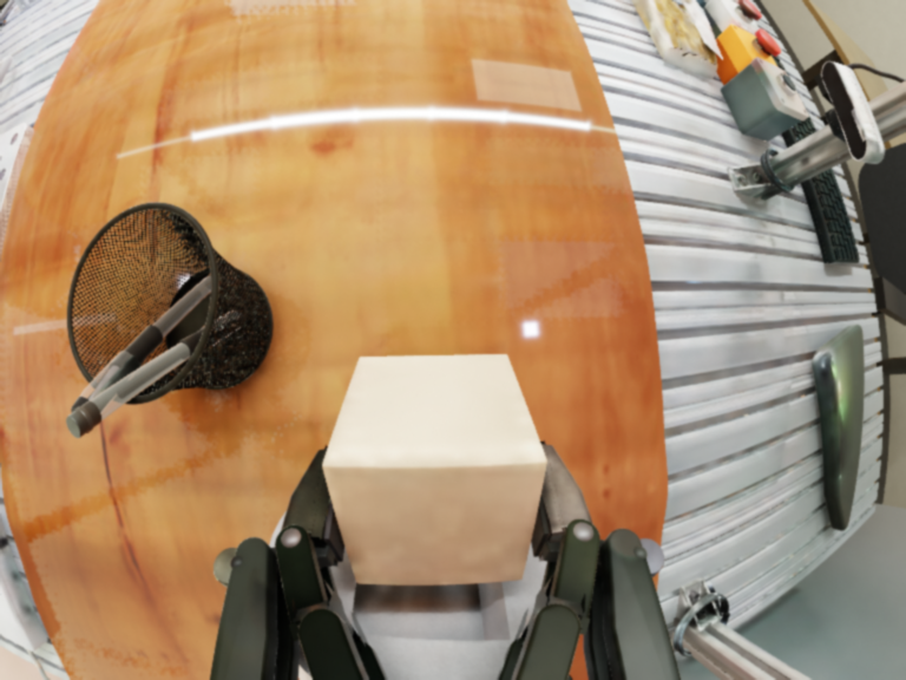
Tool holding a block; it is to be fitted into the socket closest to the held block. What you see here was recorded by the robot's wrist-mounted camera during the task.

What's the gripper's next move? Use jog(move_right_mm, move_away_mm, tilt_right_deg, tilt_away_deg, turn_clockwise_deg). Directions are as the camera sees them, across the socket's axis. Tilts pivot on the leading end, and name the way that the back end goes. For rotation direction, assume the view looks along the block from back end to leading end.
jog(4.1, -12.2, 13, 1, -1)
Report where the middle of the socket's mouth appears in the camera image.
(430, 568)
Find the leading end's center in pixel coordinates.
(437, 519)
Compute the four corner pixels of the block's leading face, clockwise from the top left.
(374, 468), (498, 465), (522, 580), (356, 584)
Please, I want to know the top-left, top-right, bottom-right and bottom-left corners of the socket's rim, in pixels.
(365, 500), (491, 514), (510, 639), (350, 632)
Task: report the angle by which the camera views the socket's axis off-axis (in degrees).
32°
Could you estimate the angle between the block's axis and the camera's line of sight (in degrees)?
40°
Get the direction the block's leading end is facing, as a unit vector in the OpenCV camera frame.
[0.00, 0.91, 0.41]
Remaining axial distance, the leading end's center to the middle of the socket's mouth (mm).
18.5 mm
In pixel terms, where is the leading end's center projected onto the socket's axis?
(439, 545)
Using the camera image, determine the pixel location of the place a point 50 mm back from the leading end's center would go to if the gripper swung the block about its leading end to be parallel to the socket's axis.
(467, 427)
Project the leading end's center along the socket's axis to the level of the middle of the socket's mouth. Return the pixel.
(429, 543)
